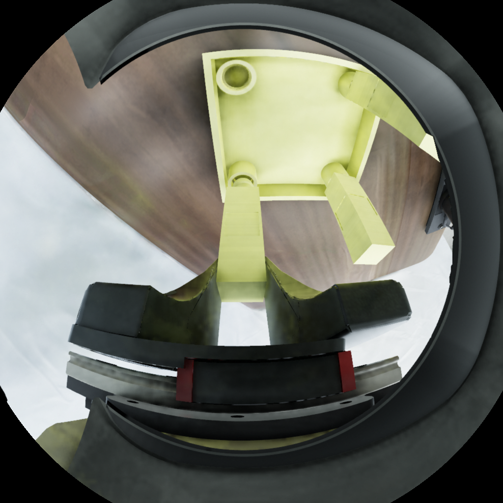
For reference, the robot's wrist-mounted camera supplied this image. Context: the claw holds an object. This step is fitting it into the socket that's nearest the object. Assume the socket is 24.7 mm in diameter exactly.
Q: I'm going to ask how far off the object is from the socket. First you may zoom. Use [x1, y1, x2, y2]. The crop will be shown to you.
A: [210, 150, 310, 250]
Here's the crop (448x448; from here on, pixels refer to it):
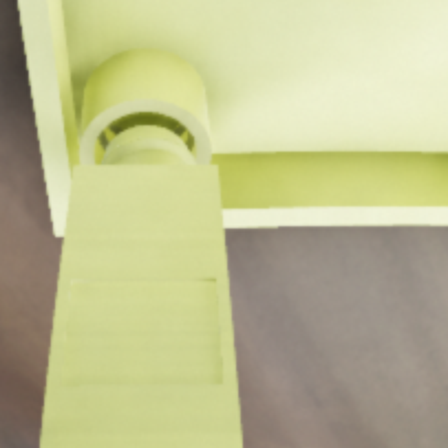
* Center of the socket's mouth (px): [145, 154]
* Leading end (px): [146, 160]
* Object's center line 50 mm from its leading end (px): [144, 296]
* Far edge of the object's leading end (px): [147, 195]
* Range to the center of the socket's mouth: 21.8 cm
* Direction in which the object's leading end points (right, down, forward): [-0.02, -0.78, 0.62]
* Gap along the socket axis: 3.0 mm
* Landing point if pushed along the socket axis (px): [146, 152]

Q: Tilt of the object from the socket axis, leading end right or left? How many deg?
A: Right, 1.1°

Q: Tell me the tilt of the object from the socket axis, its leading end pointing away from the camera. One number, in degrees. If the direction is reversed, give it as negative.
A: +3.2
